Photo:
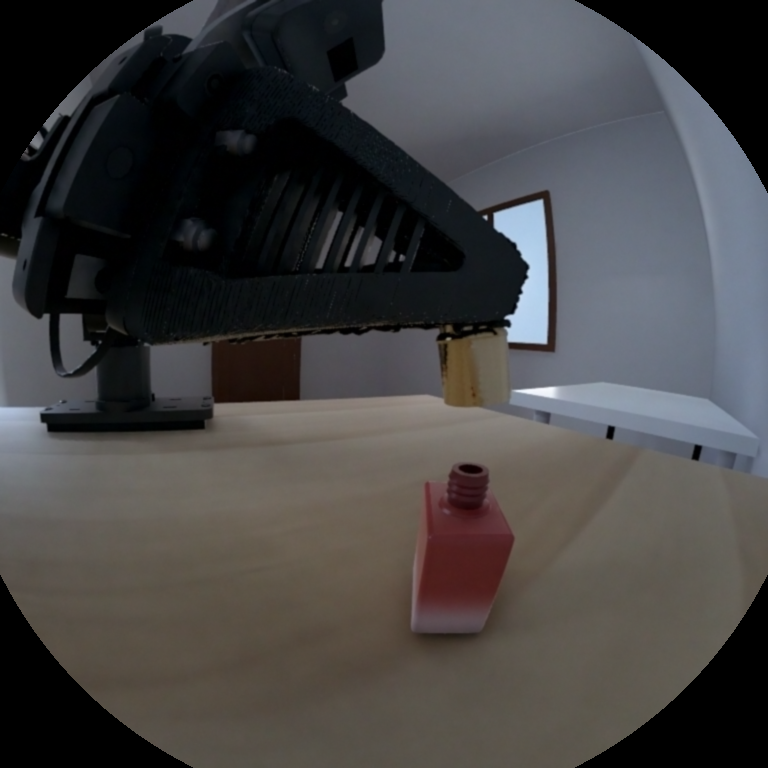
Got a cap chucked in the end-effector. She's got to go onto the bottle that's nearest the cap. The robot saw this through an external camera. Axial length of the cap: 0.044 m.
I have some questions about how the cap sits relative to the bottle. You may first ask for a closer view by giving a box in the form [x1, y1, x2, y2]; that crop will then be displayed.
[360, 260, 620, 520]
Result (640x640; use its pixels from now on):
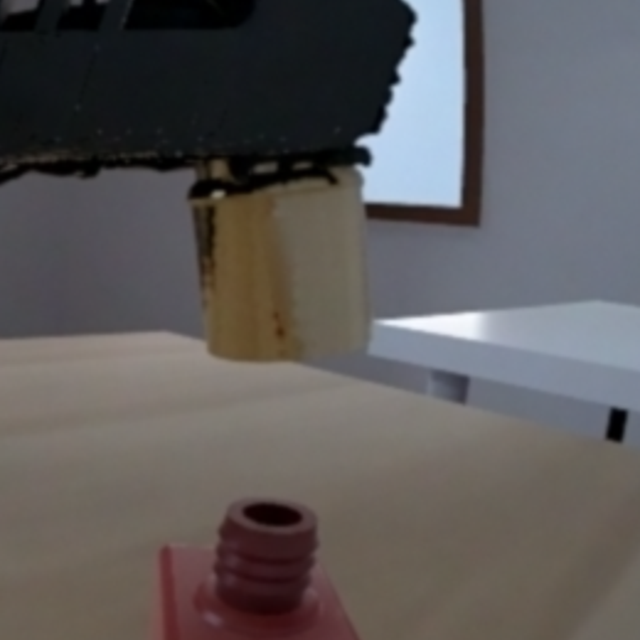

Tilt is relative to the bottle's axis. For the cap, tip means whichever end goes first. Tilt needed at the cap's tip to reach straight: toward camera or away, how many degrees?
Toward, 4.4°

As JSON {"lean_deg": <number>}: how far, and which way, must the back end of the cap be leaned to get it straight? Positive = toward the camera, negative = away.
{"lean_deg": -4.4}

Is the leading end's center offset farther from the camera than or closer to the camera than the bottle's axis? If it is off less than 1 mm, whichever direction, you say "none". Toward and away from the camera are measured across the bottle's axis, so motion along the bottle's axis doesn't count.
none

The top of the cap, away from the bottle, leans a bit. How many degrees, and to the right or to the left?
10.0° to the left

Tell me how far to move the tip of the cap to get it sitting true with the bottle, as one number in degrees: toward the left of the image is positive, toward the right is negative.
10.0°
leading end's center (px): x=290, y=341
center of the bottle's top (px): x=272, y=514
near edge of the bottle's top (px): x=269, y=533
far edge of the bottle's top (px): x=274, y=497
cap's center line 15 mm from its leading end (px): x=275, y=192
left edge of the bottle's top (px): x=224, y=508
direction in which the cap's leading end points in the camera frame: [0.14, 0.98, 0.14]
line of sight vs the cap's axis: 77.4°
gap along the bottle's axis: 18.7 mm
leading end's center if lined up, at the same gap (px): x=293, y=341
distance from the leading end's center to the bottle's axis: 0.4 mm
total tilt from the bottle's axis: 10.9°
